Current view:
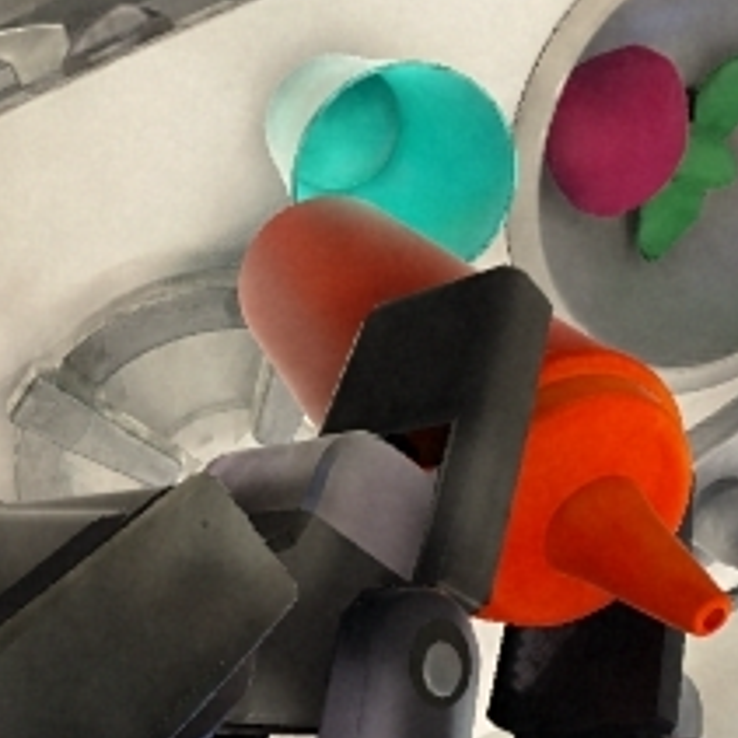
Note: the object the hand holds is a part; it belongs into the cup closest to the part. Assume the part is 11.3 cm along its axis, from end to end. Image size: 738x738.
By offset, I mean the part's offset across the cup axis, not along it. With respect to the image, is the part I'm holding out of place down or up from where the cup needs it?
down

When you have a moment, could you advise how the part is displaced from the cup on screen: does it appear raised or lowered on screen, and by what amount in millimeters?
Lowered, 17.5 mm

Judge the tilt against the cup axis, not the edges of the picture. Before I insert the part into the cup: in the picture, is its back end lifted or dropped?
Lifted

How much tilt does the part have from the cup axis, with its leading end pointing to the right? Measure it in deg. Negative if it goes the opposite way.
-4

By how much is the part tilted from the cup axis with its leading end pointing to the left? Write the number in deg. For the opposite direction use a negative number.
+4

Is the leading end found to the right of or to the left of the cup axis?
left

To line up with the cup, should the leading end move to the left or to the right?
right
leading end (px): (327, 282)
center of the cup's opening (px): (409, 180)
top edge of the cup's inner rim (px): (408, 66)
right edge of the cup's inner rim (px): (514, 171)
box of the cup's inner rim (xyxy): [296, 66, 513, 286]
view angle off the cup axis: 23°
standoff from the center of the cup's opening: 6.9 mm
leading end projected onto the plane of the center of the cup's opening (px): (319, 271)
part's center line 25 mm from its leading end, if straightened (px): (360, 332)
